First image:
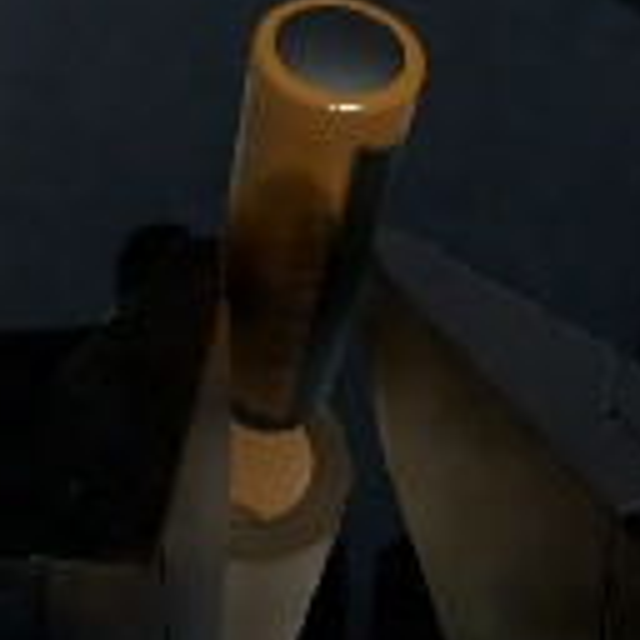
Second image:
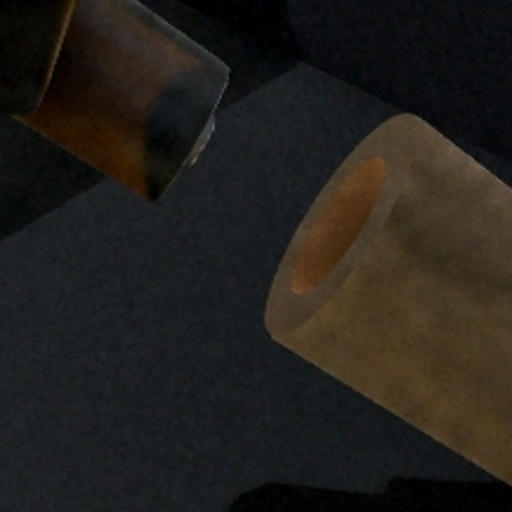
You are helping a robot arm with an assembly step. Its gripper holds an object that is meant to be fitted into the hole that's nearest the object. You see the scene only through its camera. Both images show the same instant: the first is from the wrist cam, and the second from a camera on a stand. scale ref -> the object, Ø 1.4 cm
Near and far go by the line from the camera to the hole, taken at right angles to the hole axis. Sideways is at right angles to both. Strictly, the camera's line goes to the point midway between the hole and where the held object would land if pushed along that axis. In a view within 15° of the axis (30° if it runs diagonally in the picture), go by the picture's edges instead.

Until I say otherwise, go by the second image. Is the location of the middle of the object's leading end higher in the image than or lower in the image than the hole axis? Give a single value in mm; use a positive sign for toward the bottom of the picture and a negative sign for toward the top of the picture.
0.8
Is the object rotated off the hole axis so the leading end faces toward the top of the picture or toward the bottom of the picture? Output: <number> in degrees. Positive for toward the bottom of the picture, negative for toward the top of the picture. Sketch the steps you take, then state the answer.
Leading end at (202, 144)
10 mm back along its center line: (105, 80)
If it were straight, that would be at (106, 78)
The difference has a component of 1.6 px toward the bottom of the picture
At about 11.61 px/mm, that's 1.6 / 11.61 = 0.1 mm
Its rear end leans asin(0.1 / 10) = 1° that way, so its leading end points toward the top of the picture
So: -1
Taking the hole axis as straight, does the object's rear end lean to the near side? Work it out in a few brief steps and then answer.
If it were straight, the object would be seen about 82° from end-on
It's seen about 84° from end-on
Its rear end leans 84 - 82 = 2° to the far side, so its leading end points to the near side
So: no
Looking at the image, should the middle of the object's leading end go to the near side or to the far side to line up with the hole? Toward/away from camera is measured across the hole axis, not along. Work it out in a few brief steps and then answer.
The second image: leading end at (202, 144), hole at (336, 225)
The first image: leading end at (265, 382), hole at (249, 455)
Let g be the gap along the axis, d the offset away from the second image's camera, and s the offset downward in the second image
s ≈ 0.8 mm
In the second image it looks 14.3 mm out along the axis: 0.96 g + 0.28 d = 14.3
In the first image it looks 7.9 mm out along the axis: 0.44 g + 0.79 d + 0.43 s = 7.9
Solving: g = 14.5 mm, d = 1.5 mm
So: near side
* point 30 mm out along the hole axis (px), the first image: (278, 319)
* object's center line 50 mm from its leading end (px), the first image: (338, 50)
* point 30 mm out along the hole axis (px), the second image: (53, 30)
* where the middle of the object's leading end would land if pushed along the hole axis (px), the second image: (327, 230)
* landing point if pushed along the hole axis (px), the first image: (252, 442)
